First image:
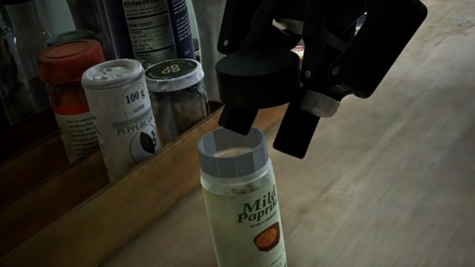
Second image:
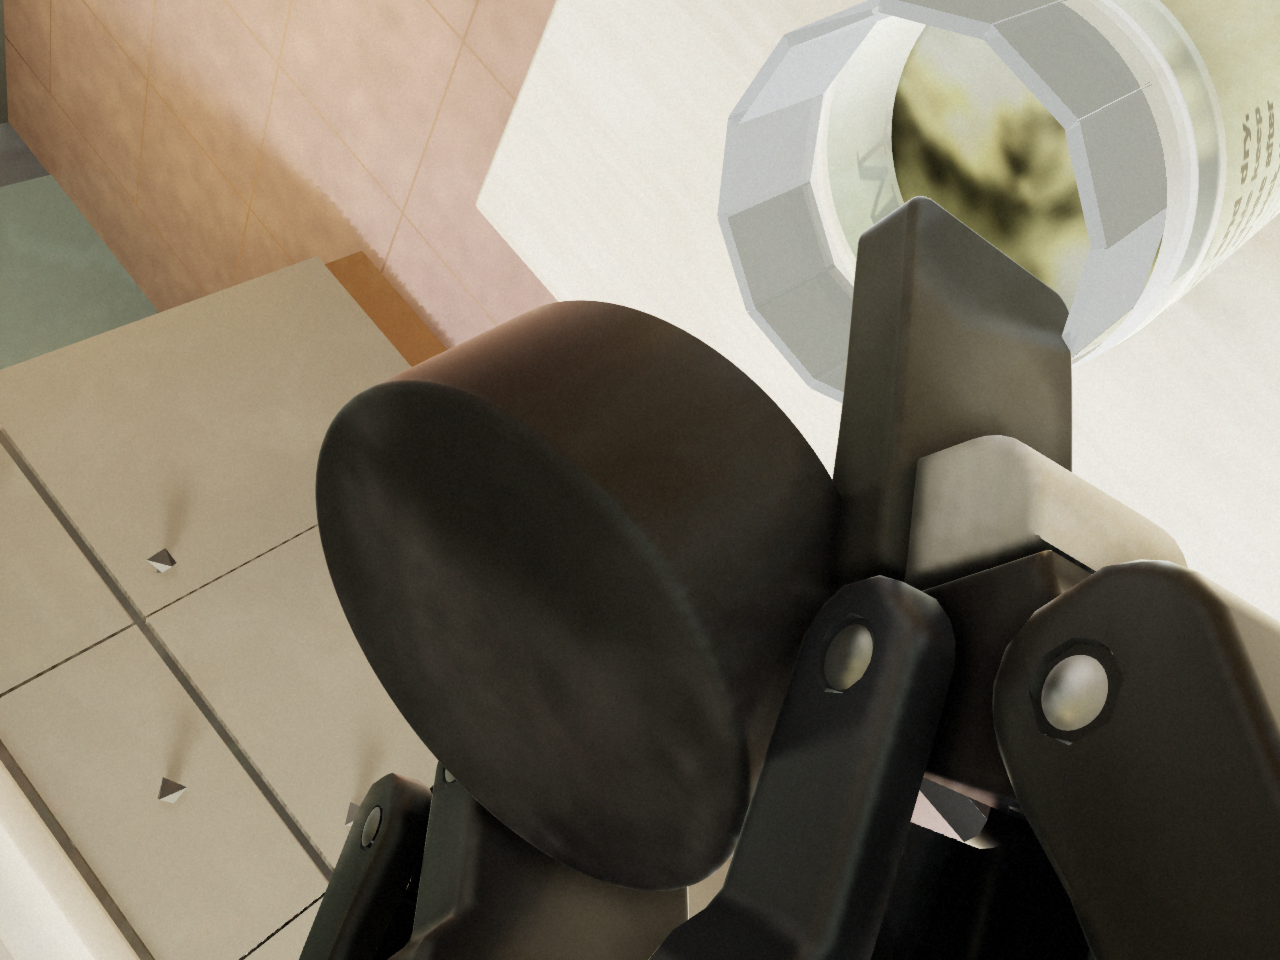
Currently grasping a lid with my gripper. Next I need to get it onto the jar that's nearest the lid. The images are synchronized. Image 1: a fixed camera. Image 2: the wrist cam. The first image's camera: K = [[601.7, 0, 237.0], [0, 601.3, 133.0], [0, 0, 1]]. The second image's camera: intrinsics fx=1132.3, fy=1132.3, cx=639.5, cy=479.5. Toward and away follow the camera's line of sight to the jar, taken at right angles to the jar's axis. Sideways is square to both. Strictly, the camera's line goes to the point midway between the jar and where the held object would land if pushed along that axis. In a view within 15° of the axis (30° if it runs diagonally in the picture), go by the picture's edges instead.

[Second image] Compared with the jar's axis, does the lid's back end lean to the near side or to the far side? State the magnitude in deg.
1 degree to the near side
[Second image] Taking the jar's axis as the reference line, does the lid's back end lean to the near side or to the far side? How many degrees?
1 degree to the near side
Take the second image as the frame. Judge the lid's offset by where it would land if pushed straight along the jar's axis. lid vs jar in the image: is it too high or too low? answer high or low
low
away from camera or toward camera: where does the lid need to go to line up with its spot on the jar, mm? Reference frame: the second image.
toward camera, 18 mm
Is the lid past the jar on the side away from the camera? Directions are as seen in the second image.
Yes
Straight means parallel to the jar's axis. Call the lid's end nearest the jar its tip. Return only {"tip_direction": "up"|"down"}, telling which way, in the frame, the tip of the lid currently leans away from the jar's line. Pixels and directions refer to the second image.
{"tip_direction": "up"}
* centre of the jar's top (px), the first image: [231, 140]
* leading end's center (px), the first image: [261, 93]
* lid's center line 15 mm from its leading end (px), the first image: [258, 69]
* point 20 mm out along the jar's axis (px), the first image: [226, 111]
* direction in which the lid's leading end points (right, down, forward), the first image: [0.13, 0.90, 0.43]
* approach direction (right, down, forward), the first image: [0.14, 0.88, 0.46]
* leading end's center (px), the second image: [650, 543]
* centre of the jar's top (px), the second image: [887, 232]
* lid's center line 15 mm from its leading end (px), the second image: [541, 626]
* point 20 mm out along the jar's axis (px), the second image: [768, 295]
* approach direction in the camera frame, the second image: [0.66, -0.41, 0.63]
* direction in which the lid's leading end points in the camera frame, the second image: [0.63, -0.44, 0.64]
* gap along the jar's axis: 31 mm
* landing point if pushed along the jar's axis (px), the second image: [834, 417]
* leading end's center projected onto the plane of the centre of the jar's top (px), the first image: [267, 140]
